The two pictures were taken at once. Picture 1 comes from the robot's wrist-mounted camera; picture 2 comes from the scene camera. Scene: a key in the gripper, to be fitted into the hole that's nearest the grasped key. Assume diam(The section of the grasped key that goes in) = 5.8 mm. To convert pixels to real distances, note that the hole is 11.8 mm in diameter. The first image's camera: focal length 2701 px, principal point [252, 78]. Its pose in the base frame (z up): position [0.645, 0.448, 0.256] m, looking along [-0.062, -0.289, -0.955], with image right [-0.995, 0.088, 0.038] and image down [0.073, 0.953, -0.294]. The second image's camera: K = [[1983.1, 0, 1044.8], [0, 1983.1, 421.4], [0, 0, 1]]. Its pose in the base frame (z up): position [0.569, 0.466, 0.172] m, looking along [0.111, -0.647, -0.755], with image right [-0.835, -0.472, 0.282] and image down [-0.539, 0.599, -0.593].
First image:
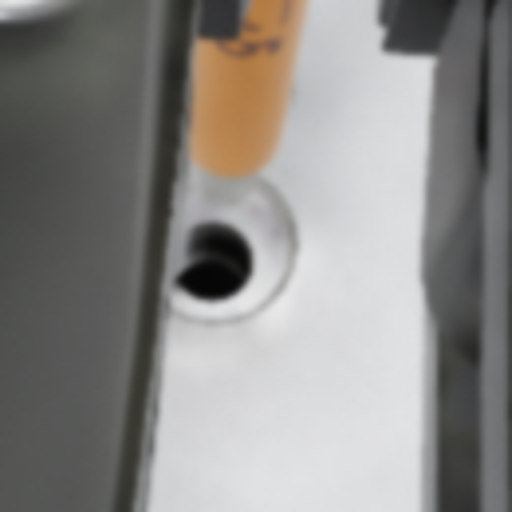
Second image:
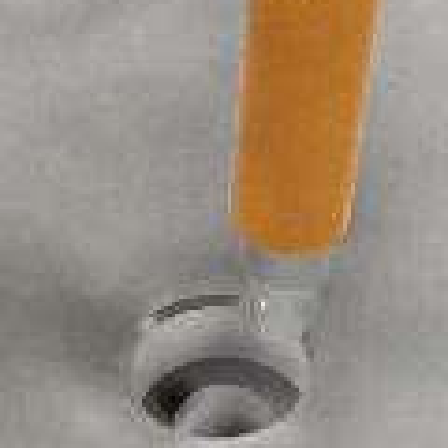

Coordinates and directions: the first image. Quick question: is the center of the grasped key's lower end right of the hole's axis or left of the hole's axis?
Right
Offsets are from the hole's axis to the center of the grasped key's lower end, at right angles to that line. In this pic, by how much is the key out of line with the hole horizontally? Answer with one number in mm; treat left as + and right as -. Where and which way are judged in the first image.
-0.6 mm
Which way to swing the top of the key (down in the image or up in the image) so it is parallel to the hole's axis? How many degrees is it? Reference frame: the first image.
Down, 5°
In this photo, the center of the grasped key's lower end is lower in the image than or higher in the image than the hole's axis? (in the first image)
Higher
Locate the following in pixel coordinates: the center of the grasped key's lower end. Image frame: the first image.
[223, 182]
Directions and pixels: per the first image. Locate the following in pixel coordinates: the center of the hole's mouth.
[214, 242]
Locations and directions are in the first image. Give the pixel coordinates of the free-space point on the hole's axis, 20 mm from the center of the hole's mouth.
[221, 175]
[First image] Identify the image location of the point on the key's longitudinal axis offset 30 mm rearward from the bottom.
[244, 30]
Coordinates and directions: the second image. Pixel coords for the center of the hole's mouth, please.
[220, 365]
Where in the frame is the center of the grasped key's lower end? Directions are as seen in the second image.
[276, 325]
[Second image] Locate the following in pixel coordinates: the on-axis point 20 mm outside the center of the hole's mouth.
[210, 172]
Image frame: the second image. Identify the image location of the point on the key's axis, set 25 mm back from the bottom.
[305, 64]
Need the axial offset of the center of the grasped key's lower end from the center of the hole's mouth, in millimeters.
1.4 mm
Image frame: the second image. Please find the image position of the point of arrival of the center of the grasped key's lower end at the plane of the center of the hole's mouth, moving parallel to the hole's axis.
[276, 337]
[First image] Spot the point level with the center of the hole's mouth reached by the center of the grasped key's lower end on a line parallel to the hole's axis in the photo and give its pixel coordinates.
[223, 186]
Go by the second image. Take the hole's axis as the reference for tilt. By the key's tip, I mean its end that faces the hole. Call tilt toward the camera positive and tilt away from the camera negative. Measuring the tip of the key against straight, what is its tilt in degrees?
+2°
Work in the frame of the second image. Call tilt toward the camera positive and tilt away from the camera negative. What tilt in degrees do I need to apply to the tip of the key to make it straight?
-2°
